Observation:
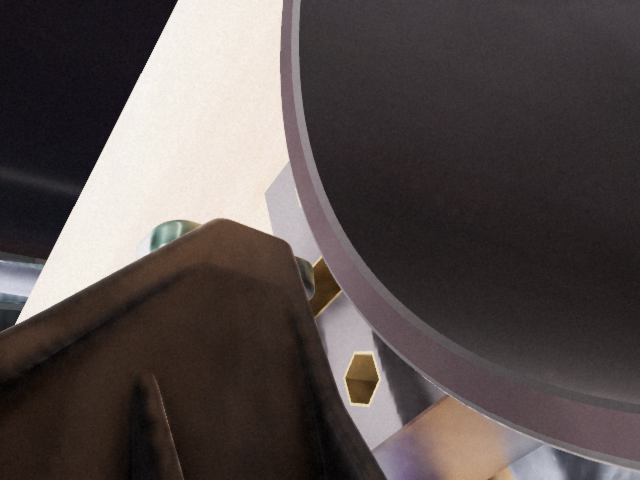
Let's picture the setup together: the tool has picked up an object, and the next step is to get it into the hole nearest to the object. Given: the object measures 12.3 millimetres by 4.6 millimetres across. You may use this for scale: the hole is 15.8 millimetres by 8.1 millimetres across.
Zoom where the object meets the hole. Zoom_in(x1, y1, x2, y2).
zoom_in(40, 100, 420, 480)
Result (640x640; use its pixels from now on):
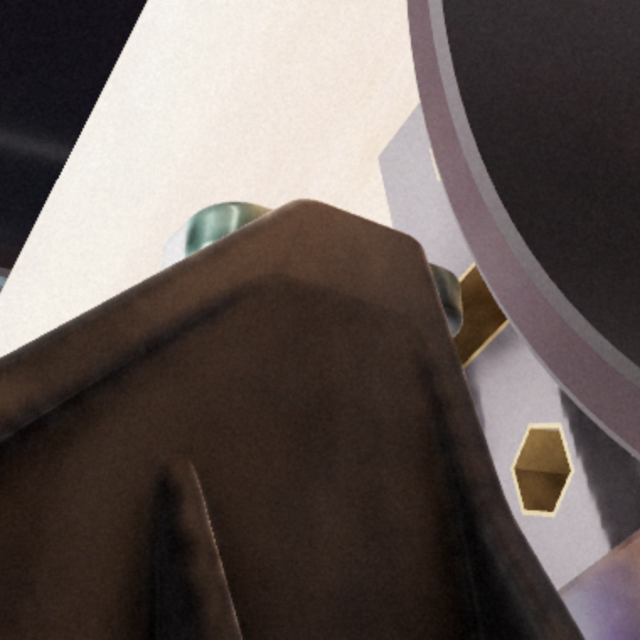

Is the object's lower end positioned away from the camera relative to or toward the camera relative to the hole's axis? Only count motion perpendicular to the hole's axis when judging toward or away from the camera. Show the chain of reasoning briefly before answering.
Leading end at (438, 327), hole at (492, 289)
Gap along the axis ≈ 6.9 mm
Pushed straight in, it lands at (501, 338)
Its miss has a component of 17.6 px toward the camera
Scale that way ≈ 6.01 px/mm
Offset = 17.6 / 6.01 = 2.9 mm
So: Toward

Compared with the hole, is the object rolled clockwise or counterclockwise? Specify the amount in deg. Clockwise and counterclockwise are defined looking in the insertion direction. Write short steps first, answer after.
Across its leading end, its midline runs from (437, 305) to (440, 350)
Matched to the hole, that would run from (435, 306) to (442, 348)
So it's rolled about 9° clockwise
So: Clockwise, 9 deg

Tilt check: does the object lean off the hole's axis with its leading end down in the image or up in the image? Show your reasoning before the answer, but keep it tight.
Leading end at (438, 327)
20 mm back along its center line: (240, 267)
If it were straight, that would be at (231, 290)
The difference has a component of 24.3 px up in the image
At about 12.42 px/mm, that's 24.3 / 12.42 = 2.0 mm
Its tail end leans asin(2.0 / 20) = 6° that way, so its leading end points down in the image
So: Down

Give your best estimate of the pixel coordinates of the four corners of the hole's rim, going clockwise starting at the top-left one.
(529, 205), (550, 274), (458, 370), (441, 302)

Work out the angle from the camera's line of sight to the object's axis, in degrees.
57 deg

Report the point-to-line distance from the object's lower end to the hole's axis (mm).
5.3 mm
